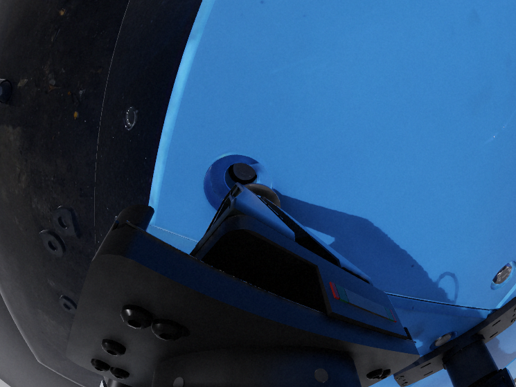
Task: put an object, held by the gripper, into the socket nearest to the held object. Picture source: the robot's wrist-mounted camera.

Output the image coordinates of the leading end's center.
(254, 207)

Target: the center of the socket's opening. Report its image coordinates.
(237, 188)

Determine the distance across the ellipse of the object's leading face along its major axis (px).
52

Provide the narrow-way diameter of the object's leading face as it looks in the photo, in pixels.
46

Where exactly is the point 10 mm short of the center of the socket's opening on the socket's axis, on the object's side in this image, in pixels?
(235, 195)

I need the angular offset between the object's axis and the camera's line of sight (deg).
26

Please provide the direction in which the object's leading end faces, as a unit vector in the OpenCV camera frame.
[-0.01, -0.38, 0.92]

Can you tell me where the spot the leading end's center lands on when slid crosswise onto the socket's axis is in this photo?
(236, 191)

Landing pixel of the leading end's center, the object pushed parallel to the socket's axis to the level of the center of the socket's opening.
(254, 204)

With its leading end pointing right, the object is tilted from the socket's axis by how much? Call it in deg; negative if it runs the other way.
-2

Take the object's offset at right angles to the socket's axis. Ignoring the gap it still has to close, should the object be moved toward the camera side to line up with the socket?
Yes
